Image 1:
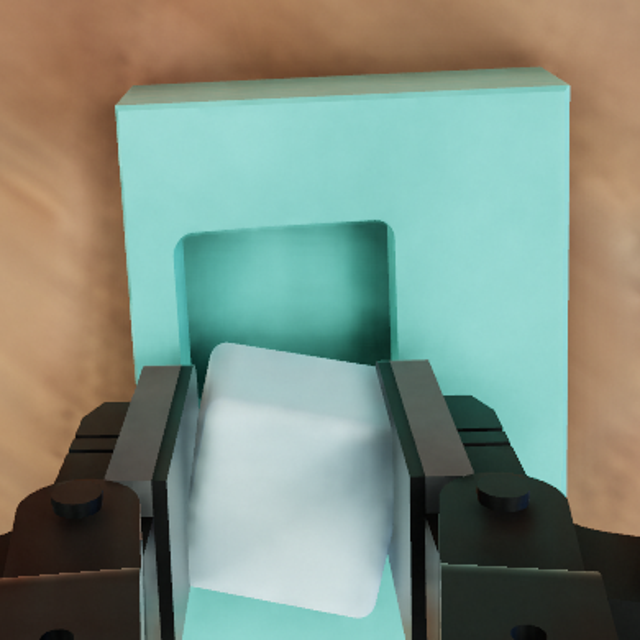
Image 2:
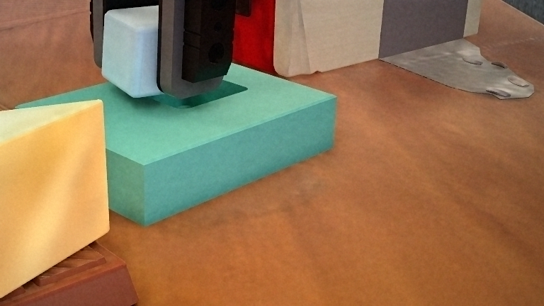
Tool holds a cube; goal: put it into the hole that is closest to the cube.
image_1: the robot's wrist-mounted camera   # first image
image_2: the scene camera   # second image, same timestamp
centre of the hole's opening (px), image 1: (287, 334)
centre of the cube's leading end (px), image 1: (286, 437)
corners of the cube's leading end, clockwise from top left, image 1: (215, 330), (398, 368), (355, 542), (178, 505)
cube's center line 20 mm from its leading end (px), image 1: (287, 508)
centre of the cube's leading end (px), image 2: (153, 82)
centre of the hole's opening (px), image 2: (185, 87)
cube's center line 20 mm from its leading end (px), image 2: (154, 21)
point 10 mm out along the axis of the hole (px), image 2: (185, 58)
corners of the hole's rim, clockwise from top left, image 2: (119, 86), (188, 68), (251, 89), (182, 110)
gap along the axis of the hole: 4 mm
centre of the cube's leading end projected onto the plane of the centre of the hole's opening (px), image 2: (153, 95)
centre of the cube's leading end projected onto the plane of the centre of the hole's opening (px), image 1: (286, 423)
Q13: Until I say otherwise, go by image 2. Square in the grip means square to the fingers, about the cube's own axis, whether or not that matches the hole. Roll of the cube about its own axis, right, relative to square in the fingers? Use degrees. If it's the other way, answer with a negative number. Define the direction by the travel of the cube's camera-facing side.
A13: -14
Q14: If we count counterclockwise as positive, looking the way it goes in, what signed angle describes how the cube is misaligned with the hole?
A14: -14°
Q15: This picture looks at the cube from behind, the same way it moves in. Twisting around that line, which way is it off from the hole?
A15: Clockwise.
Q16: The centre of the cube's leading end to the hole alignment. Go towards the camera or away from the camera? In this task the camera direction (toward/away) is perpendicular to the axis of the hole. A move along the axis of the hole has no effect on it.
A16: away
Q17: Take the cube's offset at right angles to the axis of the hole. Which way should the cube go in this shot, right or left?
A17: It should go right.
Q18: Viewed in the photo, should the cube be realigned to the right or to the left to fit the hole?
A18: Right
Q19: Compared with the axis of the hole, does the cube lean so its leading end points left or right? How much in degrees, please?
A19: left, 1°
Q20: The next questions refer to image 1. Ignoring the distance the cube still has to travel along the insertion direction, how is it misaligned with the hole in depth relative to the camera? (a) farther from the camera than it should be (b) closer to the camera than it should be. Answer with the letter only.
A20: a
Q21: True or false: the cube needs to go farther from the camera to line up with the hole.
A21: False
